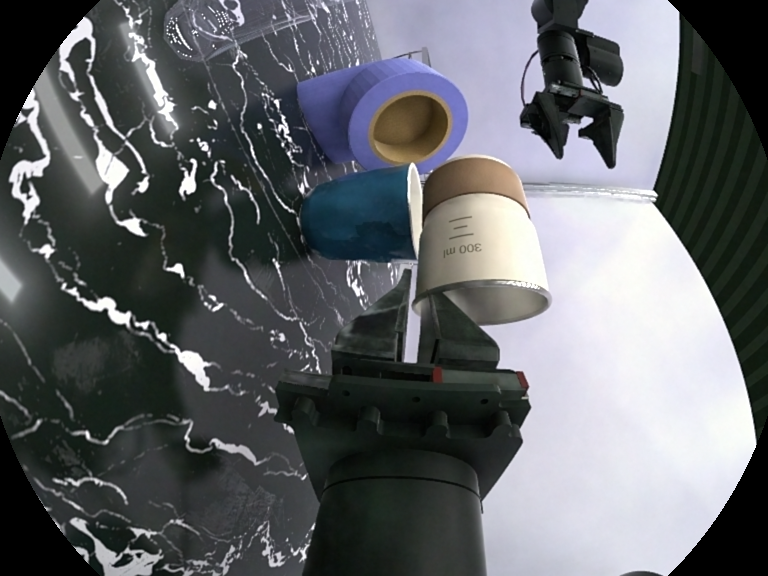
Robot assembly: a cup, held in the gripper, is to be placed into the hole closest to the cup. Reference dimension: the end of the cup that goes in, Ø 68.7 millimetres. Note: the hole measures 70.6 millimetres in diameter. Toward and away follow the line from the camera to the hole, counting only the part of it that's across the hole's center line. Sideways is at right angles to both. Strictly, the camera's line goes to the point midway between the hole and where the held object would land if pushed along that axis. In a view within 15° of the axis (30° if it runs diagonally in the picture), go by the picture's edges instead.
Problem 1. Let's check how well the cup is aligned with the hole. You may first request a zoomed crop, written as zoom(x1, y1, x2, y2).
zoom(320, 80, 660, 420)
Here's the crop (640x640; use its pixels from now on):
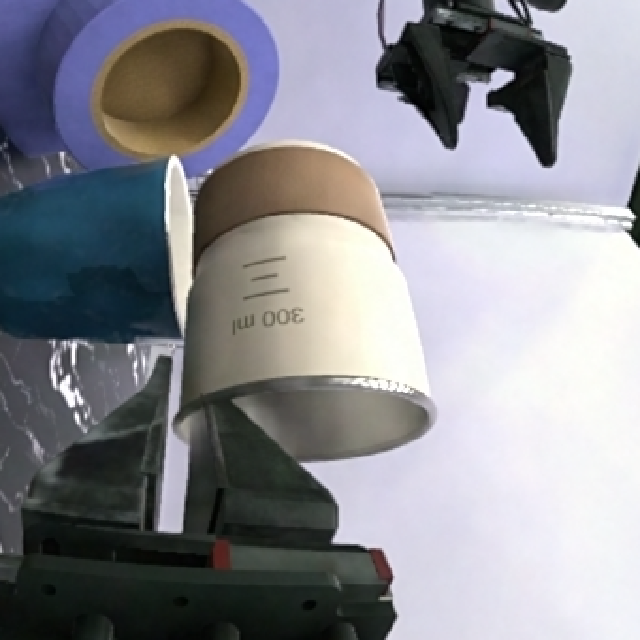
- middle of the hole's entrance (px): [173, 94]
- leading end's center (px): [285, 201]
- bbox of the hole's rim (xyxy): [100, 28, 241, 153]
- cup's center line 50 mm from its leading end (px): [298, 323]
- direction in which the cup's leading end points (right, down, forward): [0.07, -0.94, 0.34]
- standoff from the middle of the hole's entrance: 89.0 mm
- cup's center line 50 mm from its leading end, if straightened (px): [357, 307]
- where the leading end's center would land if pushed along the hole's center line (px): [192, 85]
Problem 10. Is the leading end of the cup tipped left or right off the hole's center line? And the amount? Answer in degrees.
right, 22°
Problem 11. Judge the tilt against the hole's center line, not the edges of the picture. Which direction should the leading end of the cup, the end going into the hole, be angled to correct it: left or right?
left
